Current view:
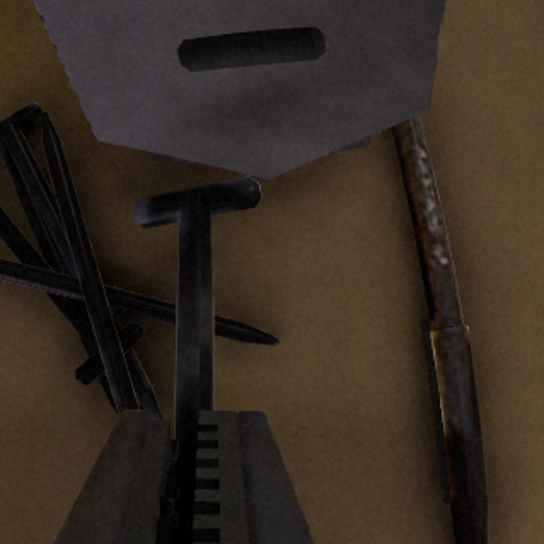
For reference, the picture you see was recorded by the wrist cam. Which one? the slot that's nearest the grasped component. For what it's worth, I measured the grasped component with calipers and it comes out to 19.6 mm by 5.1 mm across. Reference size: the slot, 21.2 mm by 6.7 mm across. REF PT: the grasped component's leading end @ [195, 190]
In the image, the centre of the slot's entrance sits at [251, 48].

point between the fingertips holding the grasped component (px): [192, 507]
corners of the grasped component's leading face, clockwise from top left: [130, 195], [255, 168], [263, 185], [142, 210]
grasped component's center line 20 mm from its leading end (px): [195, 311]
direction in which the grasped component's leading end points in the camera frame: [0.02, -0.94, 0.35]
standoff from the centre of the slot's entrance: 14.0 mm
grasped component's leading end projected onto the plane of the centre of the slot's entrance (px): [195, 122]
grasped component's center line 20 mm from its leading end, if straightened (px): [196, 309]
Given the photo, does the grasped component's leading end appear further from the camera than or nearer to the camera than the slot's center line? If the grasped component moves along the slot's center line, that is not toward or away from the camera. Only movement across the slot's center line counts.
further
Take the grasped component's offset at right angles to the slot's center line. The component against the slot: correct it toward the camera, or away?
toward the camera
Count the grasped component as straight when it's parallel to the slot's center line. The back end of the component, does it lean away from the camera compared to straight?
Yes
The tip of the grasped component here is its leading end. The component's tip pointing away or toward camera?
toward
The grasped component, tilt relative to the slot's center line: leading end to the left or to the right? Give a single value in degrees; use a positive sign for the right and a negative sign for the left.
1
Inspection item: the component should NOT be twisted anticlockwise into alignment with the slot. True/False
True
